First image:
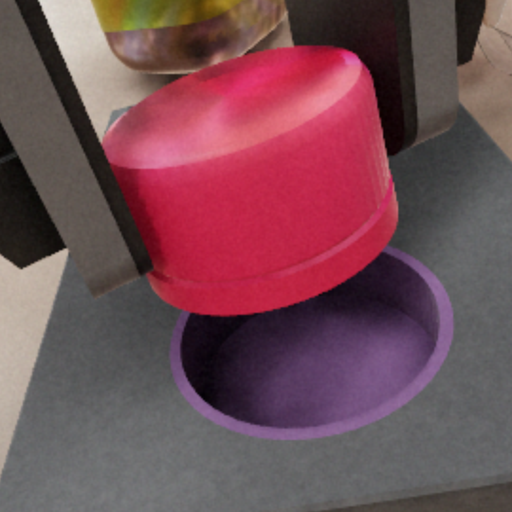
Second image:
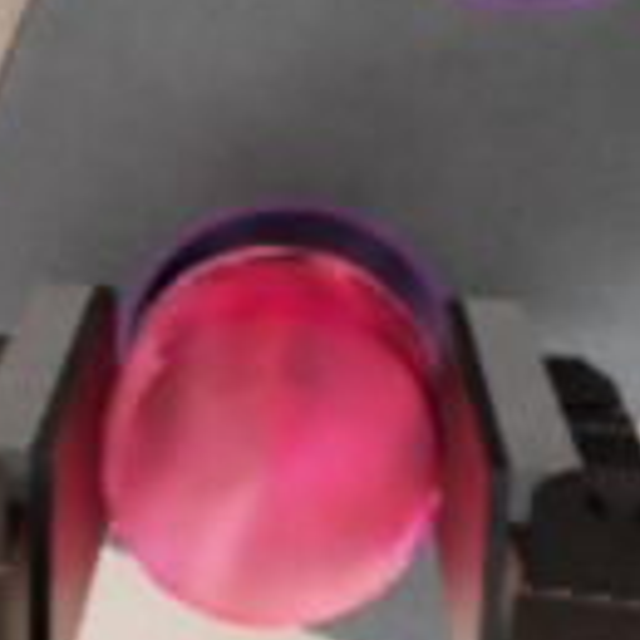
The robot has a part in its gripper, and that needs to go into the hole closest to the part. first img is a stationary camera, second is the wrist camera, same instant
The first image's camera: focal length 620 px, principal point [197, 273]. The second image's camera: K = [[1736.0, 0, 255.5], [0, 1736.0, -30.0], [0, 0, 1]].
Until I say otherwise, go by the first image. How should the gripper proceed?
Swing the part's rear end 3° nearer to the camera, pivoting on its leading end. Shift the part 1.4 mm to the right and 1.7 mm nearer to the camera. Then guide it straight in.
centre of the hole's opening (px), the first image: [302, 321]
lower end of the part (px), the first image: [266, 231]
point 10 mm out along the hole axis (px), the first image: [287, 260]
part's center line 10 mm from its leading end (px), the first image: [243, 155]
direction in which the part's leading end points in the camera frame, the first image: [0.31, 0.79, 0.53]
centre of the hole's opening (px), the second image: [285, 366]
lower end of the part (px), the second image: [276, 402]
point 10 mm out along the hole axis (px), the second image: [284, 407]
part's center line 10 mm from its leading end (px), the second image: [273, 442]
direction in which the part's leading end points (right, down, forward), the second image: [0.04, -0.11, 0.99]
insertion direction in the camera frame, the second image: [0.03, -0.17, 0.99]
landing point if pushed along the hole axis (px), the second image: [278, 347]
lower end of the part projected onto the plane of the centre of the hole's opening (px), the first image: [289, 316]
